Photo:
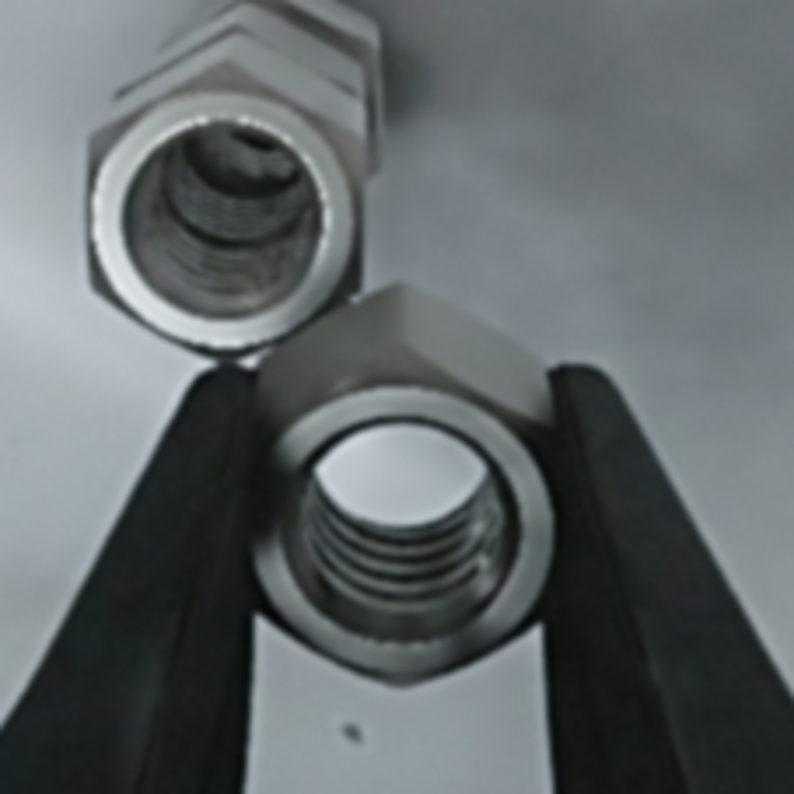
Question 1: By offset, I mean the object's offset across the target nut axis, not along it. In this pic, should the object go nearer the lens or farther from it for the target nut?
Nearer
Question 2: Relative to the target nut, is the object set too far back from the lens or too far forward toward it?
Too far back from the lens, 13 mm.
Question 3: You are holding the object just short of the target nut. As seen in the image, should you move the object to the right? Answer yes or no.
No
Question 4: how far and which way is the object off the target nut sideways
17 mm right
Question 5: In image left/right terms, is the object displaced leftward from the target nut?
No
